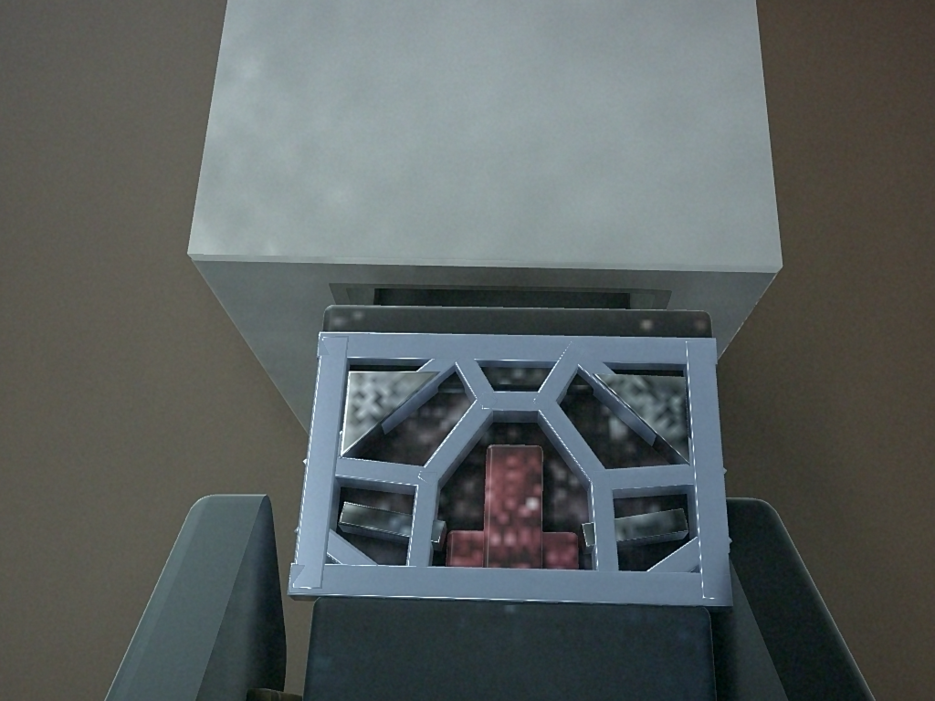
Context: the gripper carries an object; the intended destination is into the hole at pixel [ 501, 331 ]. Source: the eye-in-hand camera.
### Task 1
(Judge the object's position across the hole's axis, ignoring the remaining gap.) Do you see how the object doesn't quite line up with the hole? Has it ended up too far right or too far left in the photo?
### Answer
It's ended up too far right.
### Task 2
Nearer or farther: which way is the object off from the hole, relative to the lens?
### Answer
Nearer
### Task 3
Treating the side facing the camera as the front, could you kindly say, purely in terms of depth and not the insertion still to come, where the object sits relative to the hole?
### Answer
In front of it
